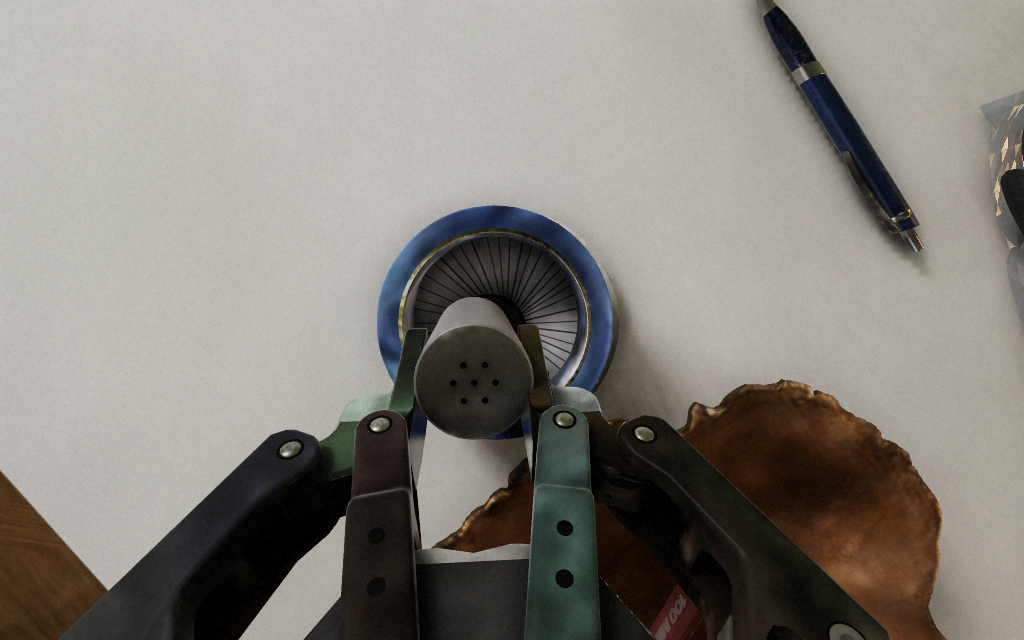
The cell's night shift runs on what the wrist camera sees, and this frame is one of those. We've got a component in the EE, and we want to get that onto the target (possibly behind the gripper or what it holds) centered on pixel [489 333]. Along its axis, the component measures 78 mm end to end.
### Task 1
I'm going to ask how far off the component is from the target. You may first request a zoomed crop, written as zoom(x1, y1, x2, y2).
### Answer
zoom(390, 260, 580, 450)
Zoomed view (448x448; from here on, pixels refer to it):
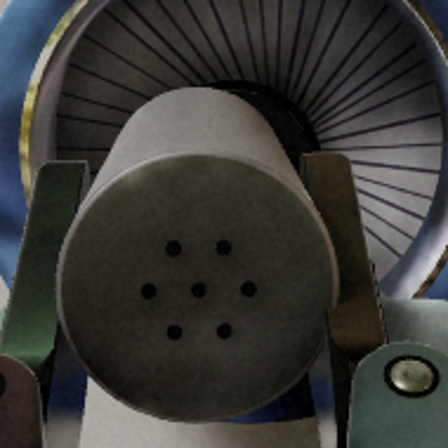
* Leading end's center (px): (197, 173)
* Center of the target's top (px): (234, 172)
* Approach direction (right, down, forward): [-0.03, -0.10, 0.99]

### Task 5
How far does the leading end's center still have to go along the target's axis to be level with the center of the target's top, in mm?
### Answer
Hard to tell when looking along the axis: about 0 to 8 mm. A side view would settle it.
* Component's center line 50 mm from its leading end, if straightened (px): (178, 221)
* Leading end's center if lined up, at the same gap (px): (233, 173)
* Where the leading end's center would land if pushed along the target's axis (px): (198, 171)

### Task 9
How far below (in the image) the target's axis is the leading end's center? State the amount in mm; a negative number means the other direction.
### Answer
-0.1

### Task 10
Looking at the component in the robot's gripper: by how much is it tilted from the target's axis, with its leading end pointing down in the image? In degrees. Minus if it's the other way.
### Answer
-2.0

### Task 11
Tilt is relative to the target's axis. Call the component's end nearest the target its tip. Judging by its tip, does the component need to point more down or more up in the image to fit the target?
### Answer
down

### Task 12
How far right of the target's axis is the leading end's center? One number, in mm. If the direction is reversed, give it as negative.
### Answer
-6.5

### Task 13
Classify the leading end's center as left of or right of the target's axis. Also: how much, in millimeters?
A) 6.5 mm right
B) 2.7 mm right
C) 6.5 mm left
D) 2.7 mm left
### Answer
C

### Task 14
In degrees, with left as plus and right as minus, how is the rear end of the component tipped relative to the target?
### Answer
-3.1°

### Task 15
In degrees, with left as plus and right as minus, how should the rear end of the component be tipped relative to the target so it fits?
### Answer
+3.1°
